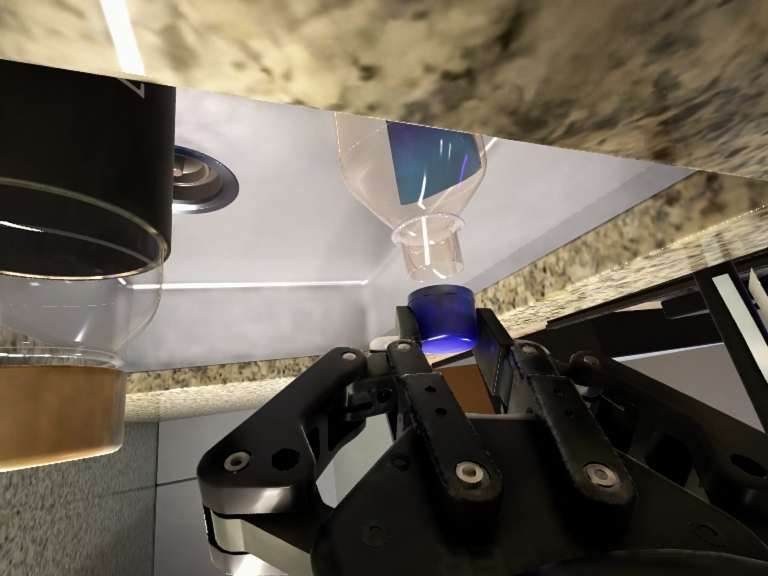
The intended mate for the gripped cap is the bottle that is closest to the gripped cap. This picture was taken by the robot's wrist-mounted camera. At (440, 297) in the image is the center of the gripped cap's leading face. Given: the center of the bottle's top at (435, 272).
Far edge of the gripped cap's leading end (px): (441, 308)
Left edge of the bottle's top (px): (406, 277)
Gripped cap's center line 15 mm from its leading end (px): (442, 328)
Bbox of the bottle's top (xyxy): [406, 260, 463, 282]
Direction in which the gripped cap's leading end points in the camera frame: [-0.01, -0.92, 0.40]
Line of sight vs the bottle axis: 72 degrees
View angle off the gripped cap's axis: 69 degrees
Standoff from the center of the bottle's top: 8.2 mm
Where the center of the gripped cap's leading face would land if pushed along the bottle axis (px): (436, 280)
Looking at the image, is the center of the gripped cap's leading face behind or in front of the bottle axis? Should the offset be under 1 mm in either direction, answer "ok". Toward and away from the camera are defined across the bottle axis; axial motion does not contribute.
Behind
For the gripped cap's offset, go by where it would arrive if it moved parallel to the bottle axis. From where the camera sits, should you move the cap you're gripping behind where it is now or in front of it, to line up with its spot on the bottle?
In front
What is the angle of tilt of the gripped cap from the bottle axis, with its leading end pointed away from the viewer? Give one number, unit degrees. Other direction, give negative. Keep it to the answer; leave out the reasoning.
7
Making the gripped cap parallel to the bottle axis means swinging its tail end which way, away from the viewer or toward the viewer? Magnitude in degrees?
7 degrees away
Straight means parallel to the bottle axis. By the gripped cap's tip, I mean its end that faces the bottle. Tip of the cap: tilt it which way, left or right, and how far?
6° to the left
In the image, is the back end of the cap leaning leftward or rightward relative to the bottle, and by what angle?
Leftward, 6°
